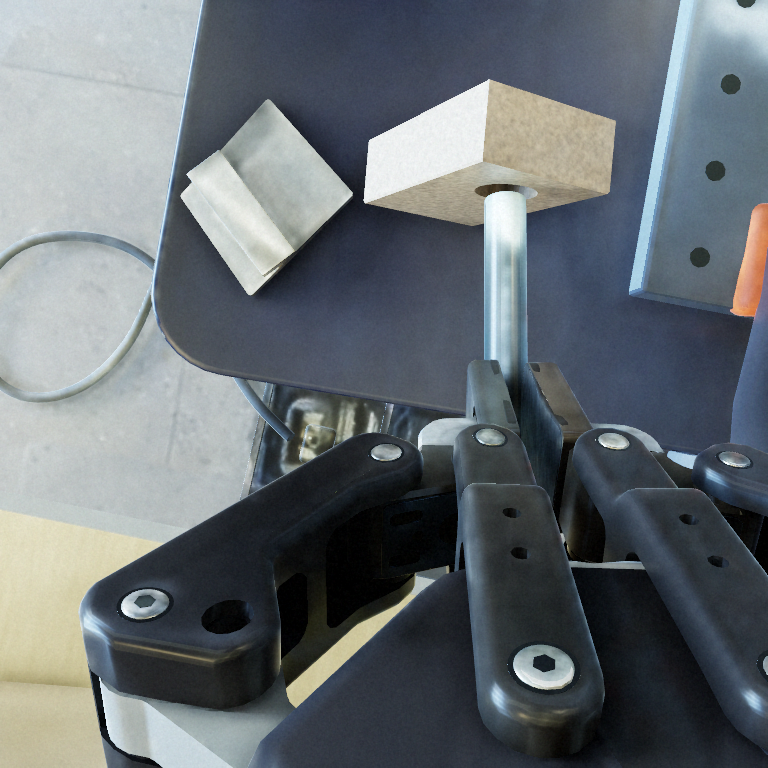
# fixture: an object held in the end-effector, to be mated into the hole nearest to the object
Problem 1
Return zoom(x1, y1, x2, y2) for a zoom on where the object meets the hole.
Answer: zoom(400, 140, 610, 350)
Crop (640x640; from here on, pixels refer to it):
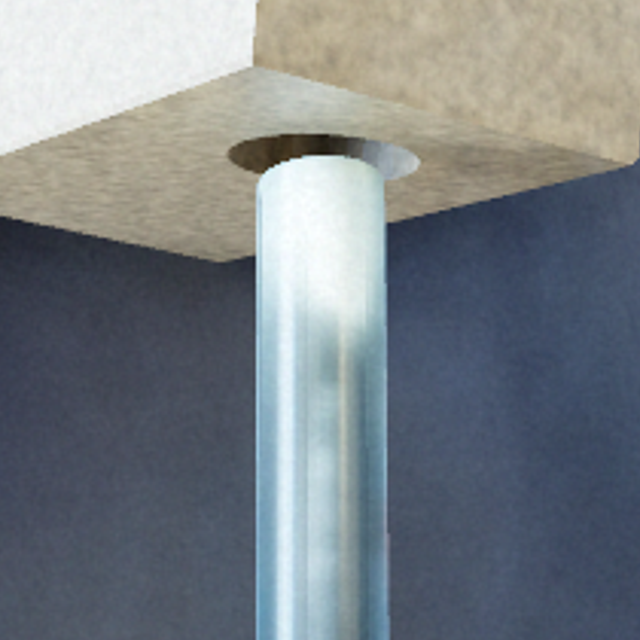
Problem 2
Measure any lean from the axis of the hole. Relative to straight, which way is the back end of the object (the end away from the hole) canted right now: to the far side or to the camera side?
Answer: Camera side
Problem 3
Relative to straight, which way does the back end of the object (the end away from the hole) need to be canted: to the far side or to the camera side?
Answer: Far side
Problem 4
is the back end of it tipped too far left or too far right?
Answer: right
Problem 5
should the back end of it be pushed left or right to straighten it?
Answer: left
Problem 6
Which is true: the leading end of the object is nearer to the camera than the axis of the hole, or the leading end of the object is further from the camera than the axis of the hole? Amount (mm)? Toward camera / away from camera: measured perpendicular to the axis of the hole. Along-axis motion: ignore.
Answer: 5.3 mm nearer
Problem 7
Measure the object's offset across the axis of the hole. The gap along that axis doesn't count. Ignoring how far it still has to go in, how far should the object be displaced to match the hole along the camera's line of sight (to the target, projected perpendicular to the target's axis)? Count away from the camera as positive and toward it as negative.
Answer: +5.3 mm
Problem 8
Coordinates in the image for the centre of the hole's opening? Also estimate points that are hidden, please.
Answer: x=322, y=159
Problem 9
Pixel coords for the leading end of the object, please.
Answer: x=320, y=180
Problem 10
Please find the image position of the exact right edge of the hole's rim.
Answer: x=419, y=164
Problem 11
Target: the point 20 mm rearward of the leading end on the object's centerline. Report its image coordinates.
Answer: x=321, y=419
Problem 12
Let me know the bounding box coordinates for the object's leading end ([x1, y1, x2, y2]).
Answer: [257, 153, 383, 205]
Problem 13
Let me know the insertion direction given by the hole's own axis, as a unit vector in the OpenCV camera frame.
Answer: [0.09, -1.00, 0.00]
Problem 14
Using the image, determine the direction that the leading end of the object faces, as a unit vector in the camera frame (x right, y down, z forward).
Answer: [0.03, -0.98, 0.19]
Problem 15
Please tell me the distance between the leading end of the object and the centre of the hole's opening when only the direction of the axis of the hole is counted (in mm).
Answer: 3.0
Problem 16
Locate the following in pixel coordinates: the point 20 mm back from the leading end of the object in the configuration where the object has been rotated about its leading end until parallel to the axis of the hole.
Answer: x=298, y=429
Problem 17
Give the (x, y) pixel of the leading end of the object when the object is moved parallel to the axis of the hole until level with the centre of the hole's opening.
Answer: x=323, y=142
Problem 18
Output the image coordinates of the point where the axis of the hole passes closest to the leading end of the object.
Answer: x=319, y=196
